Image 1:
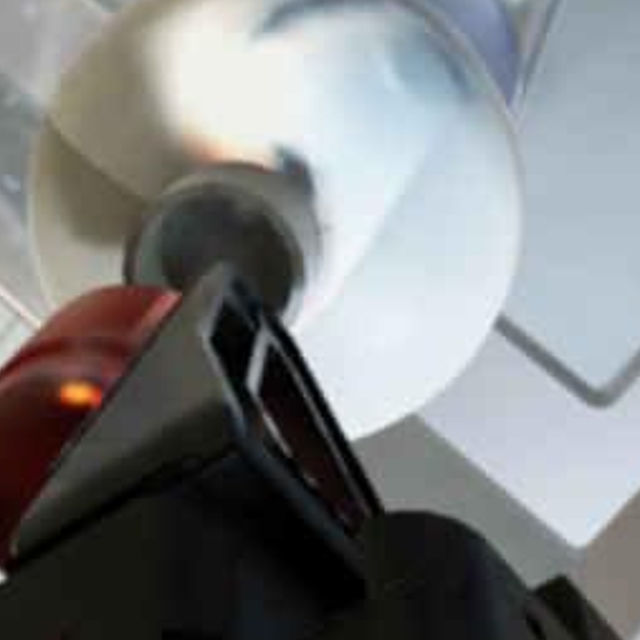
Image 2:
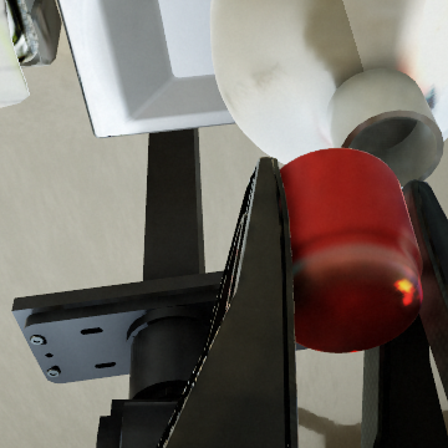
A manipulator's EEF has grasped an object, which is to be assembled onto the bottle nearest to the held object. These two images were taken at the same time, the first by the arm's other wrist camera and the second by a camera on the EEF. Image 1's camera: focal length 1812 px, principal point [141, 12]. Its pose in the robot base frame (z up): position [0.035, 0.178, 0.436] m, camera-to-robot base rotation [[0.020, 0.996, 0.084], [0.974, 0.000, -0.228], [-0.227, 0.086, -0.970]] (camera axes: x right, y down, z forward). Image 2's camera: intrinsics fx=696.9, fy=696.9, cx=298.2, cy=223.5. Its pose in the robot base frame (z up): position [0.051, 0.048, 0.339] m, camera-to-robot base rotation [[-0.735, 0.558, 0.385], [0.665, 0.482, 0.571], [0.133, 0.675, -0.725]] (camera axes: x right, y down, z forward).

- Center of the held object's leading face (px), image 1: [142, 396]
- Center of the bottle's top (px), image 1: [212, 275]
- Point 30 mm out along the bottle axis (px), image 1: [158, 340]
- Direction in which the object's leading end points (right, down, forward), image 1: [0.24, -0.13, 0.96]
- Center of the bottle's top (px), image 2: [391, 155]
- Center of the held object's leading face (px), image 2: [330, 199]
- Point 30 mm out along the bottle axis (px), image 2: [430, 257]
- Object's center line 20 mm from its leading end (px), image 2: [343, 273]
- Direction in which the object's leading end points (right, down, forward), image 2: [-0.09, -0.69, 0.72]
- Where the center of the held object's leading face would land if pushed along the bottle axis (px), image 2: [323, 173]
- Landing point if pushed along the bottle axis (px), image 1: [157, 376]
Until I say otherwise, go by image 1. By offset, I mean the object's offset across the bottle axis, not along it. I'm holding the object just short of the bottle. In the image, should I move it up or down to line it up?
up
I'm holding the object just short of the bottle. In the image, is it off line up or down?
down
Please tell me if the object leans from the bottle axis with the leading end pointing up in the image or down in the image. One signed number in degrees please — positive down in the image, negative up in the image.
-3
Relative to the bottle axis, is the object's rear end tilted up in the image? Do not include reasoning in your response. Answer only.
No
